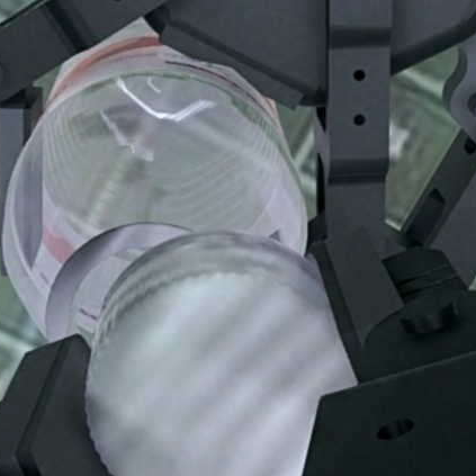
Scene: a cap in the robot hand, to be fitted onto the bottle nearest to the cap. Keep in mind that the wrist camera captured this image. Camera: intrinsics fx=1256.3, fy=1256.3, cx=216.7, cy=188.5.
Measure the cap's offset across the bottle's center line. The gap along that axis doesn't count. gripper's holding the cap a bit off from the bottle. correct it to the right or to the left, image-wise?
to the left
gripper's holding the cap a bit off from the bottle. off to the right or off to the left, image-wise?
to the right
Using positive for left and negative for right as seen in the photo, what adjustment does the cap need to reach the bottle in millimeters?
+9.8 mm
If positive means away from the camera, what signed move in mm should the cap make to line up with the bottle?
+14.9 mm
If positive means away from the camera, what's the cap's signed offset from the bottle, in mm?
-14.9 mm
